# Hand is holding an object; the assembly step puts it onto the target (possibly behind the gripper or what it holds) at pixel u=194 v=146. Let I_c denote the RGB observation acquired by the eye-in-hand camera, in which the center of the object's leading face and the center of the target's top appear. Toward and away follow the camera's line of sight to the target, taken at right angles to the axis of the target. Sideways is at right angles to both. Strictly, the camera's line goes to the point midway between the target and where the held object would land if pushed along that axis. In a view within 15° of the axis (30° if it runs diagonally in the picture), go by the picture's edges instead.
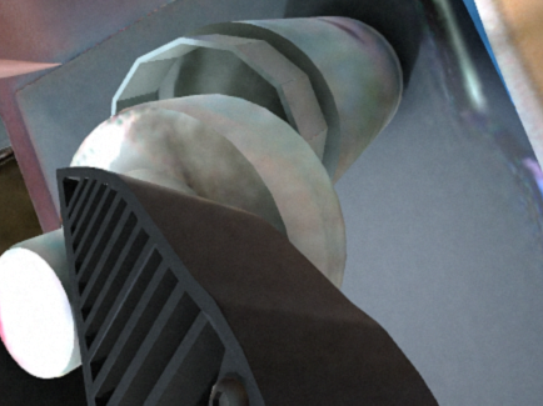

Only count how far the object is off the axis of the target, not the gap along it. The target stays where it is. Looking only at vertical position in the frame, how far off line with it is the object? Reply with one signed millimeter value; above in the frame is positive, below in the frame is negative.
-18.1 mm
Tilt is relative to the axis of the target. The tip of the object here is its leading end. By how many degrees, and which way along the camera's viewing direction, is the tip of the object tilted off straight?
2° toward the camera
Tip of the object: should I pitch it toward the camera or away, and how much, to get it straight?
Away, 2°
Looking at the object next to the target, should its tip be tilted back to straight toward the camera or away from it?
Its tip should be tilted back away from the camera.
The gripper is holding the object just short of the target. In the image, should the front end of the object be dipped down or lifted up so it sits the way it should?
up
